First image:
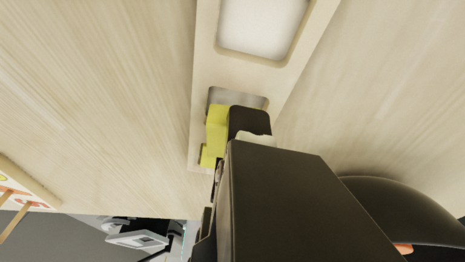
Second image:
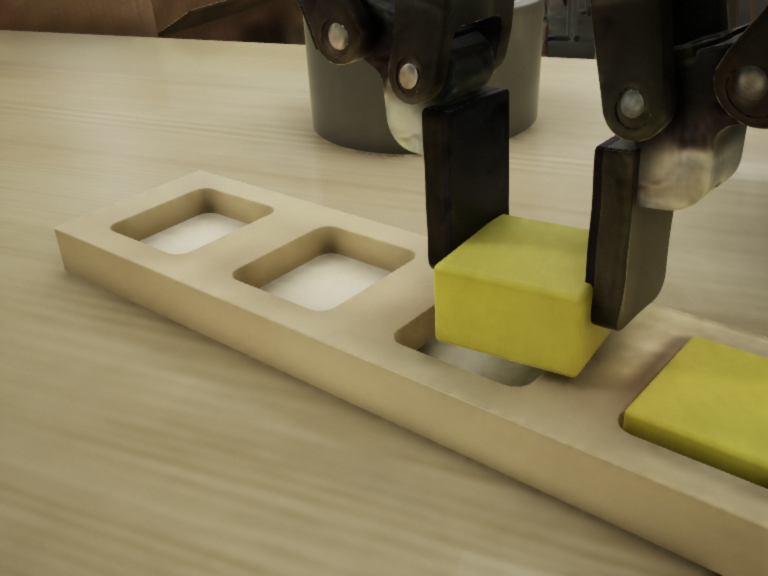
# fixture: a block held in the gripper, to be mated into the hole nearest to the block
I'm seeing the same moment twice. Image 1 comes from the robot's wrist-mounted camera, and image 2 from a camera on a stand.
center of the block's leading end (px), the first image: (233, 123)
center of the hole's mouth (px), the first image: (234, 113)
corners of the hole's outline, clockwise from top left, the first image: (207, 84), (271, 98), (254, 135), (202, 125)
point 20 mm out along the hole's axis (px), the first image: (231, 138)
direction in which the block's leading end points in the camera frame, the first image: [0.05, -0.74, 0.68]
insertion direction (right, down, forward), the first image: [0.07, -0.74, 0.67]
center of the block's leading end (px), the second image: (533, 326)
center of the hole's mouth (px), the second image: (499, 324)
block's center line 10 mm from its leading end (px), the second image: (534, 283)
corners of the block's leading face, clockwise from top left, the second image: (433, 341), (498, 281), (628, 311), (575, 381)
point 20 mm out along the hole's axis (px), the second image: (500, 240)
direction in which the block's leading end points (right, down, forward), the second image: [0.05, 0.89, 0.46]
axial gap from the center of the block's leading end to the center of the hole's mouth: 1.4 mm
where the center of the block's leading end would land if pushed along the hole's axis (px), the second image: (532, 331)
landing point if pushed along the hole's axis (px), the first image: (233, 121)

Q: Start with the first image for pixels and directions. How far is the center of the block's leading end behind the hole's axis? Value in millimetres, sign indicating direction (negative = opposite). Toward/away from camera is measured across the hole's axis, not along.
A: 7.5

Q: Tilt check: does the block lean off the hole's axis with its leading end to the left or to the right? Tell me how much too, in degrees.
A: 1° left

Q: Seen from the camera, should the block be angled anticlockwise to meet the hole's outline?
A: No
